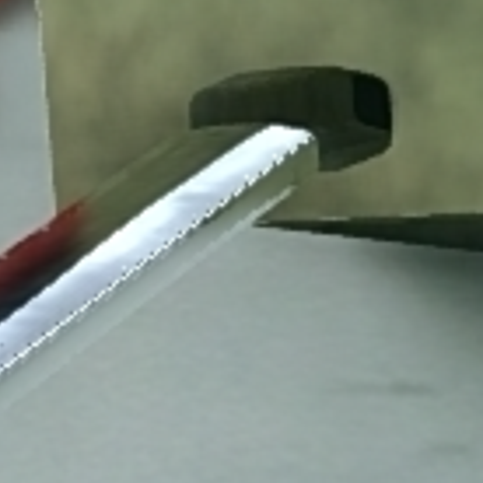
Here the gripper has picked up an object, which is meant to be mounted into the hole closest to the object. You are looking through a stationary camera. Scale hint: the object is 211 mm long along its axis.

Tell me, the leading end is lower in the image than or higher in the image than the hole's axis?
Lower
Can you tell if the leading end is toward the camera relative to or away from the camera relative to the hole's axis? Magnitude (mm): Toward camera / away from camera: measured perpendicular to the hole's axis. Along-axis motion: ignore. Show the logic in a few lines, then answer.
Leading end at [253, 146], hole at [288, 121]
Gap along the axis ≈ 3.9 mm
Pushed straight in, it lands at [272, 141]
Its miss has a component of 20.1 px away from the camera
Scale that way ≈ 14.28 px/mm
Offset = 20.1 / 14.28 = 1.4 mm
Answer: Away, 1.4 mm
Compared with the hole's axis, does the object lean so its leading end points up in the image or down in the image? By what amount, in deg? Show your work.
Leading end at [253, 146]
20 mm back along its center line: [122, 238]
If it were straight, that would be at [140, 173]
The difference has a component of 59.9 px down in the image
At about 16.63 px/mm, that's 59.9 / 16.63 = 3.6 mm
Its back end leans asin(3.6 / 20) = 10° that way, so its leading end points up in the image
Answer: Up, 10°
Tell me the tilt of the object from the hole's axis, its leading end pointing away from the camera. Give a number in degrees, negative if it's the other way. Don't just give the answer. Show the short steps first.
Leading end at [253, 146]
20 mm back along its center line: [122, 238]
If it were straight, that would be at [140, 173]
The difference has a component of 35.4 px away from the camera
At about 15.69 px/mm, that's 35.4 / 15.69 = 2.3 mm
Its back end leans asin(2.3 / 20) = 7° that way, so its leading end points toward the camera
Answer: -7
